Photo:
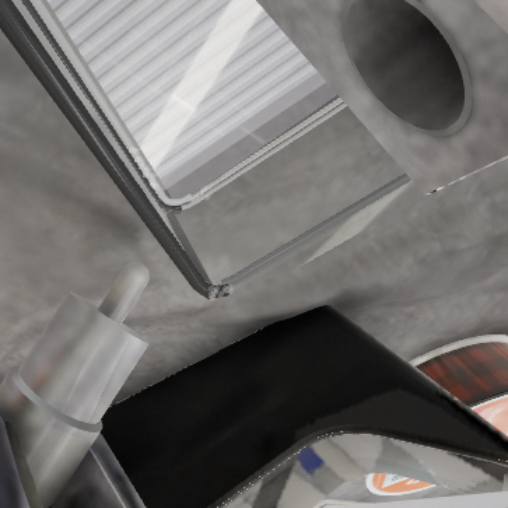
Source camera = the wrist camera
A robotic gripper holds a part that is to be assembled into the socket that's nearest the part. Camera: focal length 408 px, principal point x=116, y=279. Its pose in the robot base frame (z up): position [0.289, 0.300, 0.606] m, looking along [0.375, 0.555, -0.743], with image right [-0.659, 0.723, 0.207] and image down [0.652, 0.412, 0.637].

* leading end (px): x=143, y=264
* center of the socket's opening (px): x=398, y=66
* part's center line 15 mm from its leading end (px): x=80, y=361
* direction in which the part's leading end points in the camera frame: [0.54, -0.84, 0.03]
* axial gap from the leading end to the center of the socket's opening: 35.2 mm
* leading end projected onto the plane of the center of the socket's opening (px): x=403, y=72
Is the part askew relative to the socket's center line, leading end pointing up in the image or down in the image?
up
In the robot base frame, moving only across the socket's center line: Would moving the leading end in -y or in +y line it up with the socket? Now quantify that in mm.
0.6 mm -y
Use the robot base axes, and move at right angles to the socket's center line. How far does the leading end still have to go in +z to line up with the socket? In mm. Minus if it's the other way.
-0.5
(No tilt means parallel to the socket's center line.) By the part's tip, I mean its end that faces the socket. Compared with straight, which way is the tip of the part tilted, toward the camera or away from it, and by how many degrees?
Away from the camera, 18°
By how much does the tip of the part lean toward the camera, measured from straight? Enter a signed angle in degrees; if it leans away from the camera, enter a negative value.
-18°
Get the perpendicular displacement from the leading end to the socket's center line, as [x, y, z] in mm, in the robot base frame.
[-0.1, -0.6, -0.5]
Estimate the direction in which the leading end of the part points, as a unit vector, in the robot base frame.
[-0.89, 0.06, -0.44]
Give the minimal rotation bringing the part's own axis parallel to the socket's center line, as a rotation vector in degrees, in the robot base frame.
[4, 26, -5]
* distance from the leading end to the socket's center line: 0.8 mm
